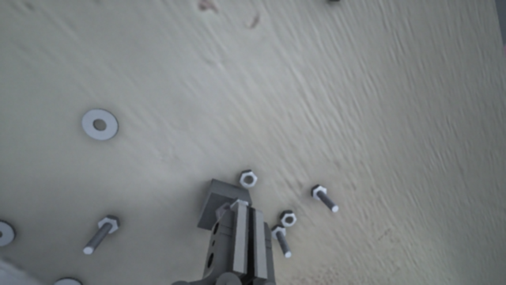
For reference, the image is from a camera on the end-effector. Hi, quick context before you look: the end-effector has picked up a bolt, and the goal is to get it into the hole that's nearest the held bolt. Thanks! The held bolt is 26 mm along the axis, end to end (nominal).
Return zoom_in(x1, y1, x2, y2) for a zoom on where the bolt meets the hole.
zoom_in(180, 140, 280, 240)
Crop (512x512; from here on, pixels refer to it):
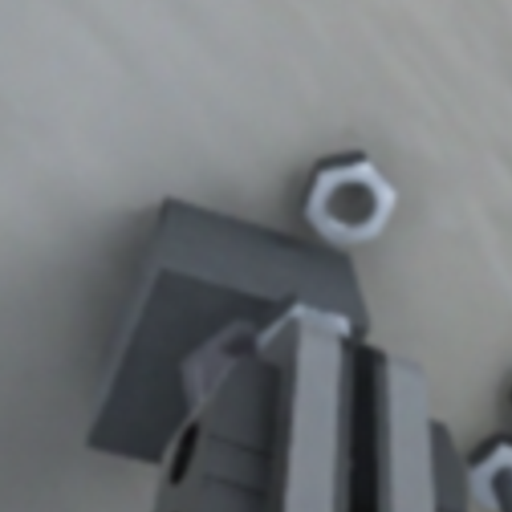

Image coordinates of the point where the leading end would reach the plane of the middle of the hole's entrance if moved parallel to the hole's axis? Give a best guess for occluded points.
[299, 325]

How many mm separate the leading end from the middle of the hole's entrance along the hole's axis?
1.7 mm

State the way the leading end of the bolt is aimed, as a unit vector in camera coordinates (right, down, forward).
[-0.20, -0.26, 0.94]

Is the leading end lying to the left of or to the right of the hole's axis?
right

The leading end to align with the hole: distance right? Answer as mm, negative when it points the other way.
-7.7

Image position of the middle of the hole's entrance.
[247, 380]

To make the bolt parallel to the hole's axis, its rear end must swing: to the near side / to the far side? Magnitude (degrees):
near side, 1 degree

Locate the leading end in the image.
[300, 333]

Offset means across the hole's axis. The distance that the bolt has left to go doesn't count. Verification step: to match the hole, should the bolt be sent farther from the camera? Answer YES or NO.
YES

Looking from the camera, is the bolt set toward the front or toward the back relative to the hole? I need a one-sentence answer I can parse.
It is set toward the front.
